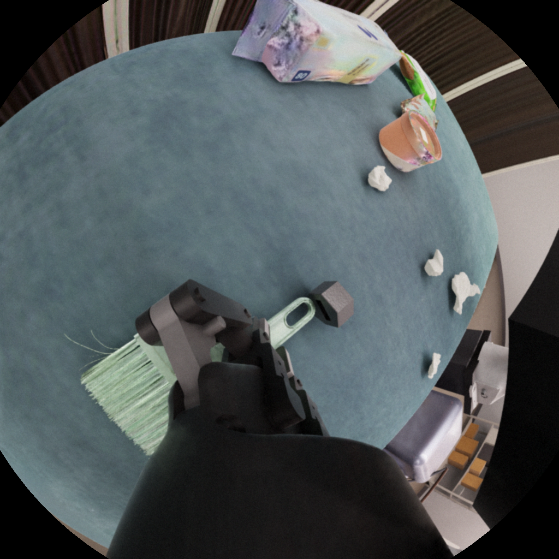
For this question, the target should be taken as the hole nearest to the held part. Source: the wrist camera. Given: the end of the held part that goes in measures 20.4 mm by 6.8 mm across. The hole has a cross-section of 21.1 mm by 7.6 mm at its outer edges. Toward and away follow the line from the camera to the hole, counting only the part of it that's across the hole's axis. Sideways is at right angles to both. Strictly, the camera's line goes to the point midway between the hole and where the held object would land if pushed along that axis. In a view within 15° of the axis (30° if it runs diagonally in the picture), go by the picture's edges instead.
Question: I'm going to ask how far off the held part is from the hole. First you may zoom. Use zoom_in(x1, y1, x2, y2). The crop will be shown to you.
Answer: zoom_in(260, 250, 360, 350)
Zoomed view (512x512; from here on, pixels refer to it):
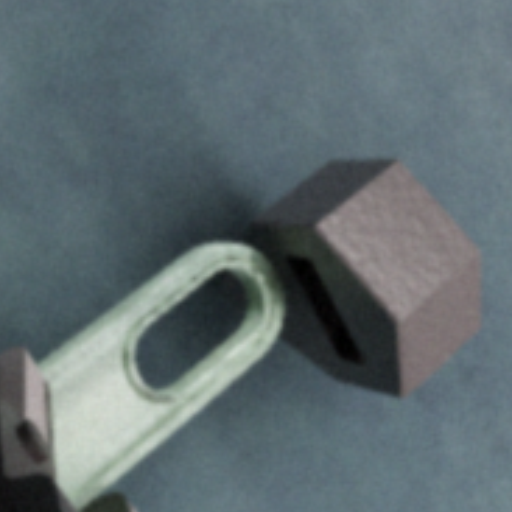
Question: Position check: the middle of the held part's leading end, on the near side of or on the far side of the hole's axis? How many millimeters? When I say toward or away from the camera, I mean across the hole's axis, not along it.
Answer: far side, 4.5 mm
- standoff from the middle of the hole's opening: 1.6 mm
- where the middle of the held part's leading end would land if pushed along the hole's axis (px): (274, 263)
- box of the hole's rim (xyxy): [284, 254, 366, 365]
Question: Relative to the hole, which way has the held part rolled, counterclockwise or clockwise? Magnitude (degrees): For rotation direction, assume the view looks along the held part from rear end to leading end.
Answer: counterclockwise, 2 degrees
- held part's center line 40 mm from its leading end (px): (80, 419)
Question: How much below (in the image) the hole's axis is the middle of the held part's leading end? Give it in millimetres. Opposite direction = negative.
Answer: -11.2
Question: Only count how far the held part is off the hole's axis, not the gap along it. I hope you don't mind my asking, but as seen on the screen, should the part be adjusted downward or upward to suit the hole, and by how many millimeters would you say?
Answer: Downward, 11.2 mm
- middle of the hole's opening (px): (325, 310)
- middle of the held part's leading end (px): (267, 269)
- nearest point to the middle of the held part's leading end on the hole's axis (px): (318, 316)
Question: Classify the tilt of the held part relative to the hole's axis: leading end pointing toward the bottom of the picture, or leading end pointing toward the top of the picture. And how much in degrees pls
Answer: up, 1 degree
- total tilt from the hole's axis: 2 degrees
